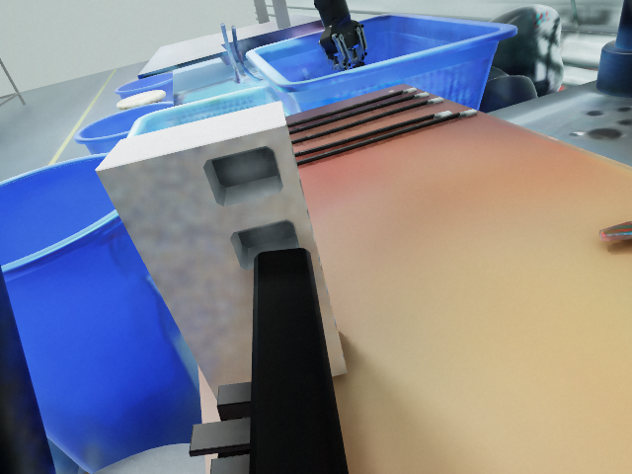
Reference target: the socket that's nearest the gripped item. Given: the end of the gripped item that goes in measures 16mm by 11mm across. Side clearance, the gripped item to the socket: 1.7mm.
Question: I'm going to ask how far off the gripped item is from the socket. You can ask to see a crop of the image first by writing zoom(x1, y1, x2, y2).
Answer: zoom(170, 190, 400, 420)
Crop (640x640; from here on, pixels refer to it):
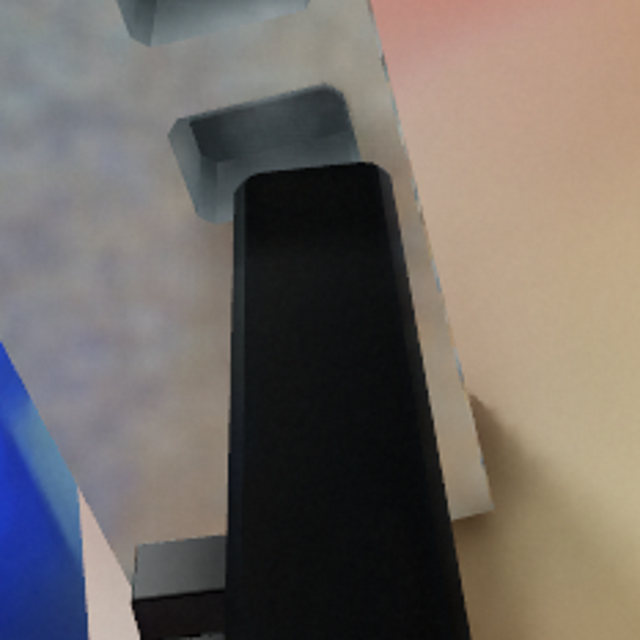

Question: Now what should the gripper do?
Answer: Twist the gripped item 9 deg counterclockwise, as seen from its rear end. Move the gripped item 0.46 cm left and 0.20 cm closer to the camera. Then guide it straight in.

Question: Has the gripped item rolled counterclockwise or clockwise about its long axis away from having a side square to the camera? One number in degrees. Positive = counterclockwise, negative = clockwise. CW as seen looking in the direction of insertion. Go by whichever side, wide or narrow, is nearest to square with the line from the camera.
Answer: +2
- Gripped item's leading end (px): (315,202)
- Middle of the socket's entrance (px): (268,156)
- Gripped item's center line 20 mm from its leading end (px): (325,331)
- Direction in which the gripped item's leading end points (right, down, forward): [-0.11, -0.54, 0.84]
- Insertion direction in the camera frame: [-0.12, -0.52, 0.85]
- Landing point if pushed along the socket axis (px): (312,168)
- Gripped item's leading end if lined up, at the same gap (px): (270,190)
